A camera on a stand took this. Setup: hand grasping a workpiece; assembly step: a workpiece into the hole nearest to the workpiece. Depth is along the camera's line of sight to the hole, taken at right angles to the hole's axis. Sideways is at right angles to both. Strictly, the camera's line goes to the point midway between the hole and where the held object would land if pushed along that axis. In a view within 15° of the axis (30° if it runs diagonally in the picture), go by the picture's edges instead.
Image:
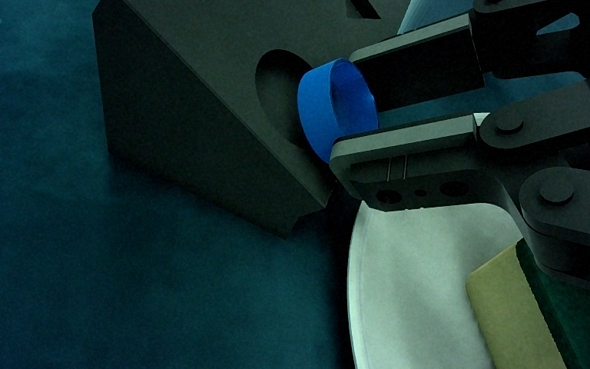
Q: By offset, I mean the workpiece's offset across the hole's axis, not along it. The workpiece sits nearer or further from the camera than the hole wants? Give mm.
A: Further, 2.8 mm.
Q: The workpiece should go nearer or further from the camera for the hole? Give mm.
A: Nearer, 2.8 mm.
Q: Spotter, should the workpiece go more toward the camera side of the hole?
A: Yes
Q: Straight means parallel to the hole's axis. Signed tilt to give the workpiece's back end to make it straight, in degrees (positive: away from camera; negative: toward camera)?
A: -6°
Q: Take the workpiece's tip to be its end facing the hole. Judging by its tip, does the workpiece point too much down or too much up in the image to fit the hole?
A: up
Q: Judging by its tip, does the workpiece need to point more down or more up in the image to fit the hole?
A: down
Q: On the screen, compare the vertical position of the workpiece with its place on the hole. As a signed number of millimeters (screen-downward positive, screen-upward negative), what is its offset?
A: +9.4 mm
